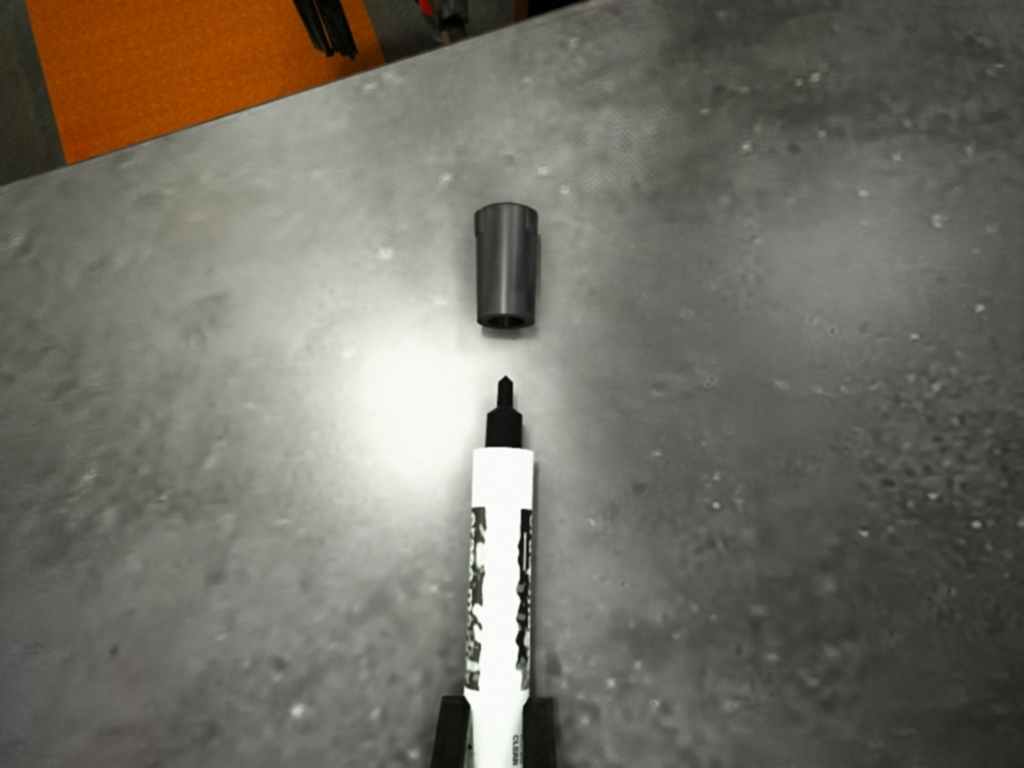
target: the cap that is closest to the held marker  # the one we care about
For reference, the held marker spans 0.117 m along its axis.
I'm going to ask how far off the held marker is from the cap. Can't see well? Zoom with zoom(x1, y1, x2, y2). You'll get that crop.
zoom(390, 240, 640, 490)
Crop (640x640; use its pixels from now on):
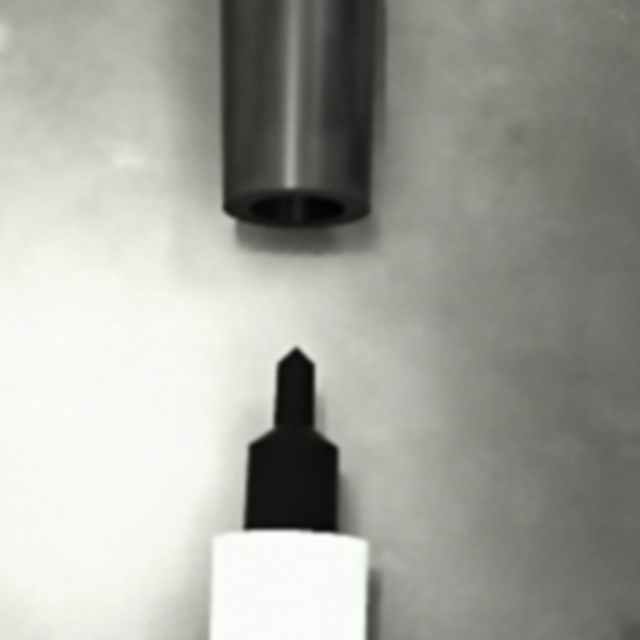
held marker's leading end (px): [296, 346]
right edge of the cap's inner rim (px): [345, 209]
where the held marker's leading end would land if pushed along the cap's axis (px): [297, 205]
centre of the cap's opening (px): [296, 209]
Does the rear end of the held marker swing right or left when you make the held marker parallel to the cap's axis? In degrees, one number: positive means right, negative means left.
1
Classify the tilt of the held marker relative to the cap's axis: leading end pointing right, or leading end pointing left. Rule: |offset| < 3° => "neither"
neither
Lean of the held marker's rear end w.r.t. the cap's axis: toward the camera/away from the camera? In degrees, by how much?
toward, 3°
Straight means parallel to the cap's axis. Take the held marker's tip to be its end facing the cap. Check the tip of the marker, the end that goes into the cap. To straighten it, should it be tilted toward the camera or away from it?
Toward the camera
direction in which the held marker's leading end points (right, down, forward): [0.03, -0.97, 0.24]
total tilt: 3°
